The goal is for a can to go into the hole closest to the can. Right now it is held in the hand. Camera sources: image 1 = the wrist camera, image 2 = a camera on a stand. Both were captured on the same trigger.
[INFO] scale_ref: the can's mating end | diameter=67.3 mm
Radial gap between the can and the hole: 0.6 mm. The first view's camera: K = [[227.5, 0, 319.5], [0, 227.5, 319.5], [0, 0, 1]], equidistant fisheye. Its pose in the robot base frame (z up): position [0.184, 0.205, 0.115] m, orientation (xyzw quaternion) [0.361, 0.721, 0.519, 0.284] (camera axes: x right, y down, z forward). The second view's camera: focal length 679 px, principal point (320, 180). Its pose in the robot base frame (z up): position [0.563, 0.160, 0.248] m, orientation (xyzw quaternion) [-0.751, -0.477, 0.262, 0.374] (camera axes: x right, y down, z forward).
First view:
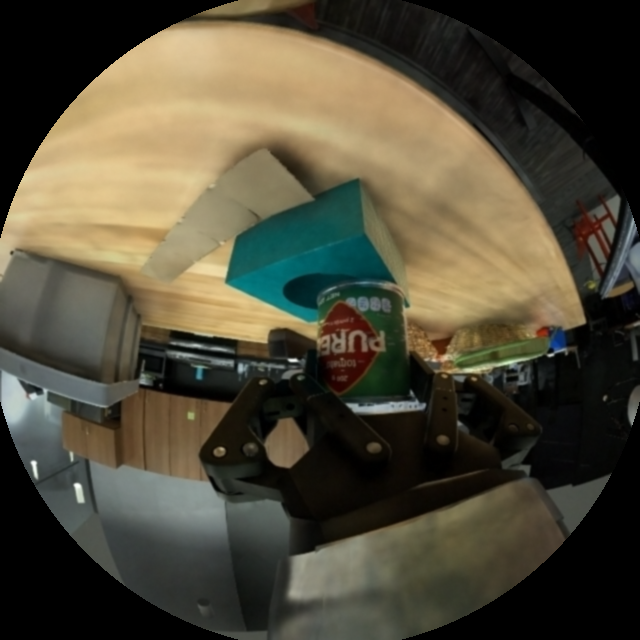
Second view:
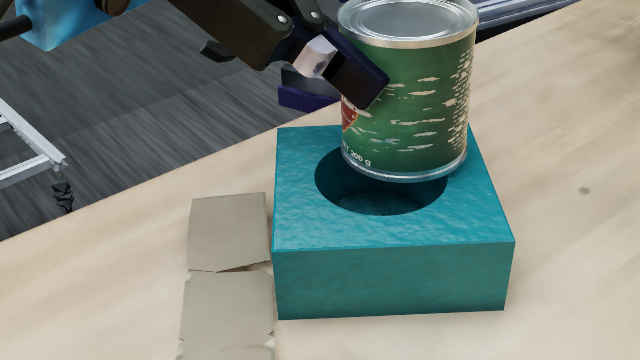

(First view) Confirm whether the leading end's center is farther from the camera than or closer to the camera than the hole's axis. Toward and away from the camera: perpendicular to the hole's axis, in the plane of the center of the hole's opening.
Farther
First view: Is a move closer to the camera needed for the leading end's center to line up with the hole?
Yes
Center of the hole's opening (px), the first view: (327, 295)
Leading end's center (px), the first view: (360, 299)
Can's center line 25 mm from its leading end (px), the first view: (362, 330)
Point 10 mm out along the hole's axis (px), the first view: (327, 307)
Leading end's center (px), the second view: (403, 147)
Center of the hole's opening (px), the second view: (380, 174)
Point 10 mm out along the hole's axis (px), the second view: (380, 158)
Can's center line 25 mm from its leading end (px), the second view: (404, 106)
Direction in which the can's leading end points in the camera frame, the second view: [0.05, 0.82, 0.57]
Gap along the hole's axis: 0.21 cm
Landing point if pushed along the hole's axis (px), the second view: (403, 150)
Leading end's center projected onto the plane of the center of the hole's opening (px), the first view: (360, 296)
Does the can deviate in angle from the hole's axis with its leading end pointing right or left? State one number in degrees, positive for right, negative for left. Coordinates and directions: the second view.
+1
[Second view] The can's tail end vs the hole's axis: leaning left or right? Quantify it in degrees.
1 degree left
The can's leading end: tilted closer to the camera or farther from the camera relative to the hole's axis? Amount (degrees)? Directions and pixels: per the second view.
1 degree closer
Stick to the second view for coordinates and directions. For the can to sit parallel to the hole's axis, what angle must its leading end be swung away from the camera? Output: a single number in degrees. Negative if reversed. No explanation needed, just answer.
+1
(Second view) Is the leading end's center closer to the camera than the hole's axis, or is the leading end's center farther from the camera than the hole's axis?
Farther
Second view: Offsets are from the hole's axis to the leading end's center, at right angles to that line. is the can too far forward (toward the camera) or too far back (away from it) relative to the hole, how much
too far back, 22.6 mm
